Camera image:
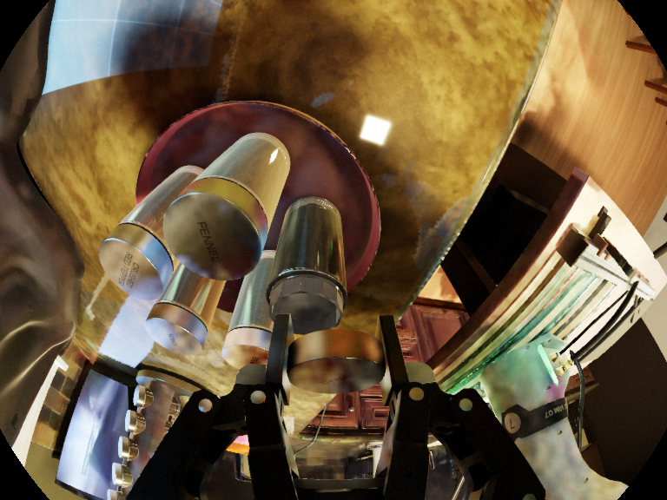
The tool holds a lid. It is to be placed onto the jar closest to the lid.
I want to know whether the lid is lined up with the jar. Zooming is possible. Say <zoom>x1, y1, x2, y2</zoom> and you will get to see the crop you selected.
<zoom>190, 250, 380, 440</zoom>
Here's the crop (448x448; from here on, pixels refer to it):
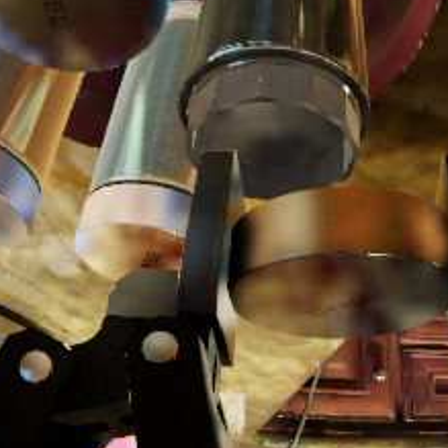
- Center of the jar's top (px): [271, 155]
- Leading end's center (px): [342, 244]
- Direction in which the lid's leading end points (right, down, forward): [-0.03, -0.65, 0.76]
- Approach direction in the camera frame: [-0.02, -0.62, 0.78]
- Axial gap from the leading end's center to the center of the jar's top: 20.7 mm
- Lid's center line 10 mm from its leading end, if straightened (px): [344, 290]
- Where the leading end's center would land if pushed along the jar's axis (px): [340, 159]
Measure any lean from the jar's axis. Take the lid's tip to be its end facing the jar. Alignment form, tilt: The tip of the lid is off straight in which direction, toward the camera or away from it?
The tip is off straight by 2.0° toward the camera.
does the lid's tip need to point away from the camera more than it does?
yes
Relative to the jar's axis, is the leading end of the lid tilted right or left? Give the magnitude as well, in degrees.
Left, 1.1°
